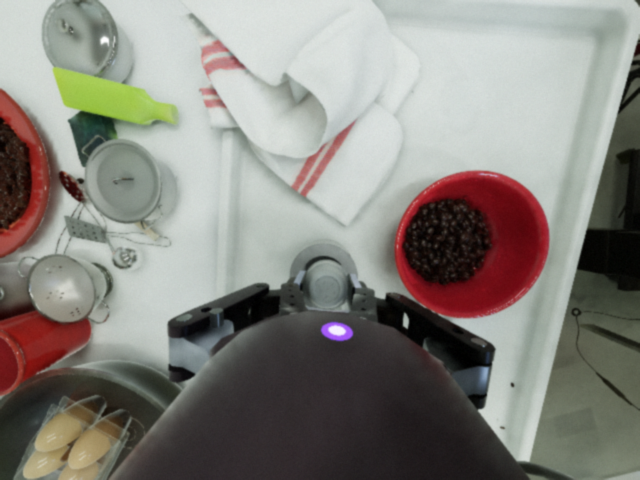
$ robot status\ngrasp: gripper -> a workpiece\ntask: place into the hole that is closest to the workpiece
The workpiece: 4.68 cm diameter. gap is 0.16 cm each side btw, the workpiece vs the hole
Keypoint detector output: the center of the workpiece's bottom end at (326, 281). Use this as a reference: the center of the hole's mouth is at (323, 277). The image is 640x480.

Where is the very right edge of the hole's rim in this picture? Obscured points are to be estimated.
(345, 279)
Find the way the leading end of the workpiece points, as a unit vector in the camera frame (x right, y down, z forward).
[0.03, 0.12, 0.99]
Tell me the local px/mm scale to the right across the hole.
0.9
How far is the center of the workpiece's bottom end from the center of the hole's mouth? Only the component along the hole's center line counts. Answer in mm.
Unclear at this size: about 3 to 28 mm. A closer look would help.
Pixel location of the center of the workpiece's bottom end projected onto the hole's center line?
(323, 280)
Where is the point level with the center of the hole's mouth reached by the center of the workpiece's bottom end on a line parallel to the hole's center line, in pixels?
(326, 278)
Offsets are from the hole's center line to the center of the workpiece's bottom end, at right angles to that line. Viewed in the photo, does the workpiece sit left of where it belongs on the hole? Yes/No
No
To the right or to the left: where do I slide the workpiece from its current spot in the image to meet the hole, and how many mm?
To the left, 3 mm
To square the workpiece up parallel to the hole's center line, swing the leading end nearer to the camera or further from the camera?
nearer
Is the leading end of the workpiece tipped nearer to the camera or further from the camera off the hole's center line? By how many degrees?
further, 13.3°
